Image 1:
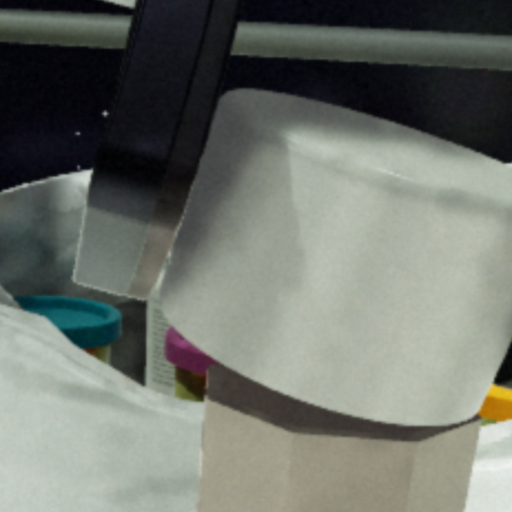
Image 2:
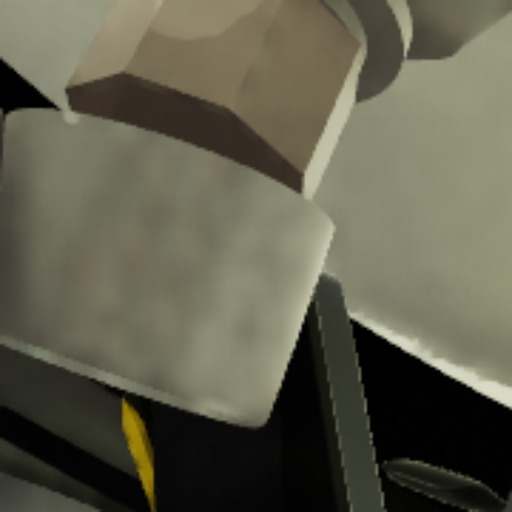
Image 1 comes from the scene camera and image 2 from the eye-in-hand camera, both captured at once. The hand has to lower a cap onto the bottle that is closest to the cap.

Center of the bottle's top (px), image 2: (183, 158)
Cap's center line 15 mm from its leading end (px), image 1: (381, 177)

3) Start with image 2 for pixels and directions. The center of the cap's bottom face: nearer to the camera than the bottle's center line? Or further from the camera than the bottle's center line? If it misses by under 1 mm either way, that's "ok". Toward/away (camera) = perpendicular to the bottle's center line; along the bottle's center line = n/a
Nearer

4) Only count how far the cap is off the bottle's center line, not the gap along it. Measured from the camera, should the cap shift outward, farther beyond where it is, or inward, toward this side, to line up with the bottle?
Outward
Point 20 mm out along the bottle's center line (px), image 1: (367, 157)
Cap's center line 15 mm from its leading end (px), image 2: (109, 342)
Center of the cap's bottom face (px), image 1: (319, 339)

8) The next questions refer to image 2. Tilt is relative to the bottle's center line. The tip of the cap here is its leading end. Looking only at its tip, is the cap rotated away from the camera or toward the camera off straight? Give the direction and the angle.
Toward the camera, 12°

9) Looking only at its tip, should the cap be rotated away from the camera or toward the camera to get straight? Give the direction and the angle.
Away from the camera, 12°
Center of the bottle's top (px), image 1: (337, 389)
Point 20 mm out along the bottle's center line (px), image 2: (85, 348)

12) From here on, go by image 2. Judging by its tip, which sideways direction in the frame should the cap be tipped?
Right

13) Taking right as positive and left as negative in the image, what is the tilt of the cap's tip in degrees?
-7°
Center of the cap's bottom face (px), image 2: (167, 180)
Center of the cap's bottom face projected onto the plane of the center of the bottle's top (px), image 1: (314, 380)
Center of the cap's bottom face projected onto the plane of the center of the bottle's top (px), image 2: (185, 144)
